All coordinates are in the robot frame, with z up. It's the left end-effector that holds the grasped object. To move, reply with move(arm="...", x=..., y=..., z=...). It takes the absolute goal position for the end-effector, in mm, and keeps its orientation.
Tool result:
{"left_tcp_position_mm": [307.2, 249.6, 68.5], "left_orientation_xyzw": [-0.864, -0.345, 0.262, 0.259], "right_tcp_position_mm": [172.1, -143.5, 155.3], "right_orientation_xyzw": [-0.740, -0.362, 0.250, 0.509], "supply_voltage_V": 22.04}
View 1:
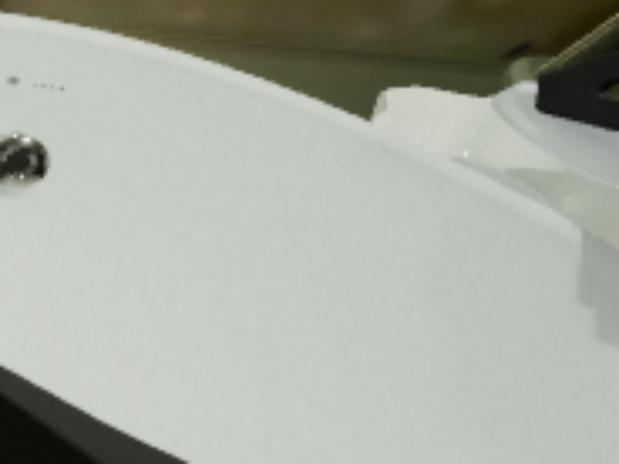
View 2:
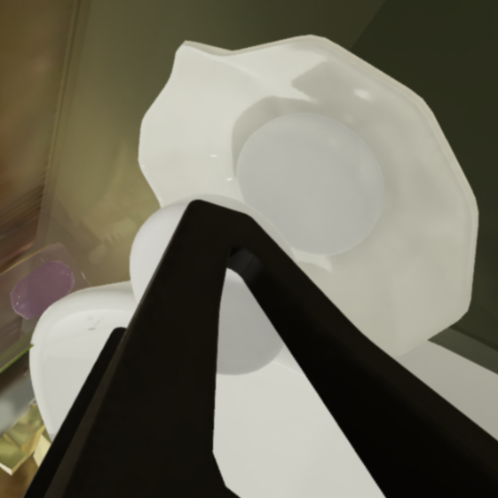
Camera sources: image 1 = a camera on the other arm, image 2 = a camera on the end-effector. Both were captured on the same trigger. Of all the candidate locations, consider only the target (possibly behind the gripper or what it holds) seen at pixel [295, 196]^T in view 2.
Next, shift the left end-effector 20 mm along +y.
move(arm="left", x=307.2, y=269.6, z=68.5)

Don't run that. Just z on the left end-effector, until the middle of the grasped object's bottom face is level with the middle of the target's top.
move(arm="left", x=307.2, y=249.6, z=37.4)
